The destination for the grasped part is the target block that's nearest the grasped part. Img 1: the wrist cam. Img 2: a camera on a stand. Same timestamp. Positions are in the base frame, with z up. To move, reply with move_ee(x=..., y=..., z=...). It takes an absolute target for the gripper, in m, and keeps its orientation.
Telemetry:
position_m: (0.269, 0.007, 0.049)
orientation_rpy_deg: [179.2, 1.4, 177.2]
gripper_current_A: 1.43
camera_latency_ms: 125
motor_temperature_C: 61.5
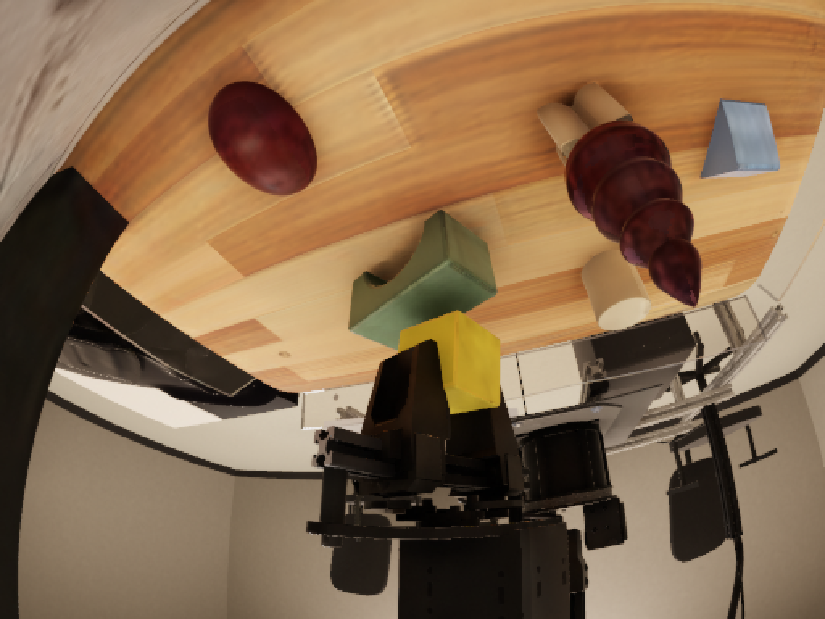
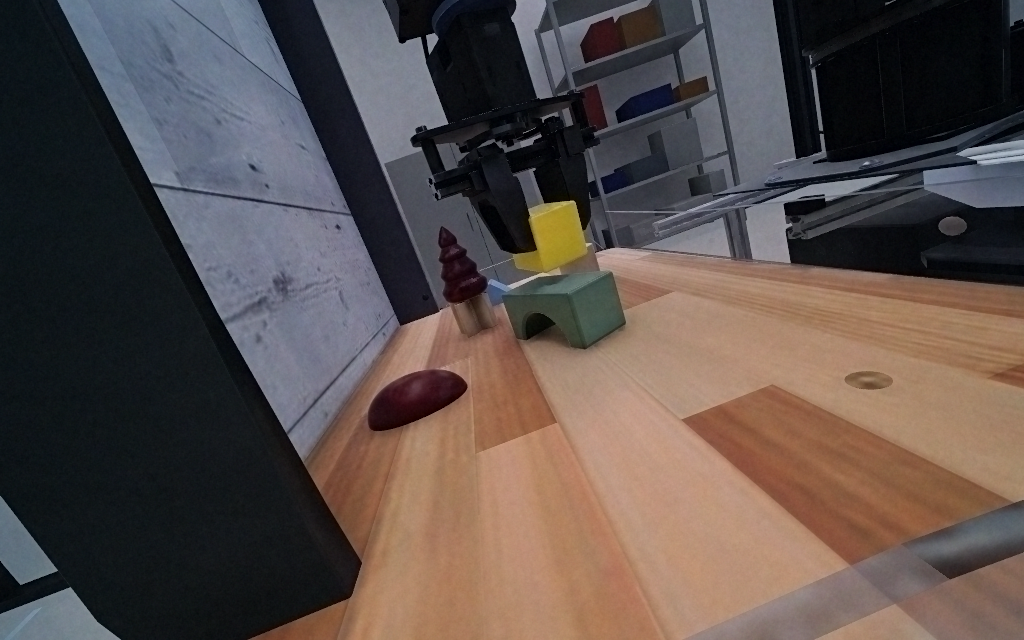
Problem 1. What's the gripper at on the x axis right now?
0.269 m

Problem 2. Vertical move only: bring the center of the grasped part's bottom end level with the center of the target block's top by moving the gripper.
move_ee(x=0.269, y=0.007, z=0.040)

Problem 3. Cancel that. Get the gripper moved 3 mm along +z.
move_ee(x=0.269, y=0.007, z=0.052)
